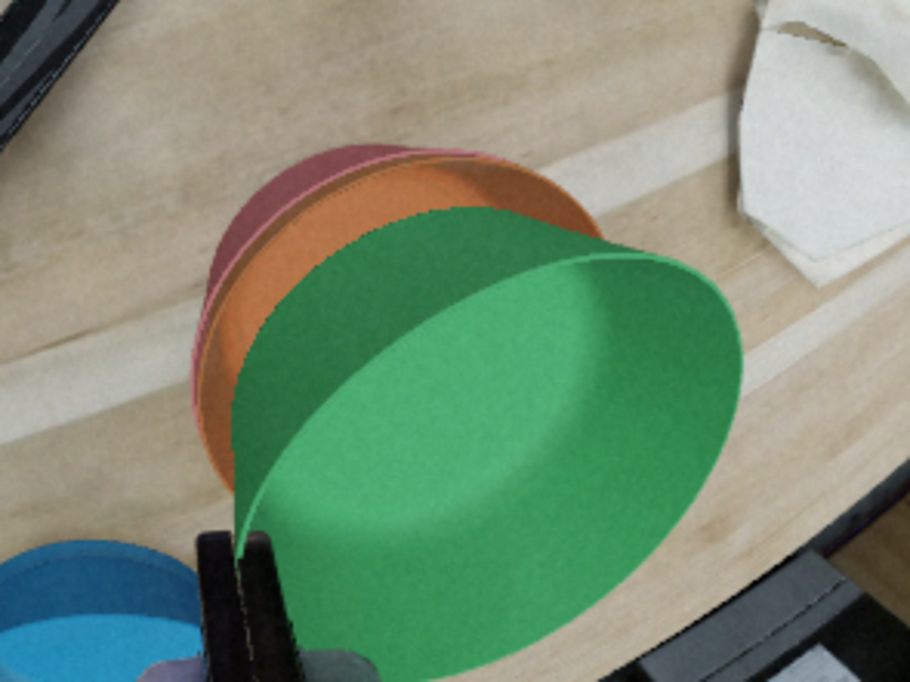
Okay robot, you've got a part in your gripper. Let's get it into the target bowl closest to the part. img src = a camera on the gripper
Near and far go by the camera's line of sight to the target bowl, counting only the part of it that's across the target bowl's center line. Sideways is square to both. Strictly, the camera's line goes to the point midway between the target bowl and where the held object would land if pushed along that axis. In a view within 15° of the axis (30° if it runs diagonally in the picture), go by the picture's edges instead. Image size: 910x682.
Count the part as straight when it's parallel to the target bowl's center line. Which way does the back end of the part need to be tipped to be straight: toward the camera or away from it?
The back end needs to be tipped toward the camera.
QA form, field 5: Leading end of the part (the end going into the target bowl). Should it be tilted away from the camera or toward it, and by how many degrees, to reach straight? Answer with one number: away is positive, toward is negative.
6°
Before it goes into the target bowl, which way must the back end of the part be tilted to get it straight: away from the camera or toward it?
The back end must be tilted 6° toward the camera.
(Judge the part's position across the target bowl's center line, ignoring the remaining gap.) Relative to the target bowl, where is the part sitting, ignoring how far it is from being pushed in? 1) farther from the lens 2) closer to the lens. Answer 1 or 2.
2
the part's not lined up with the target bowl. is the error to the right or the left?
to the left
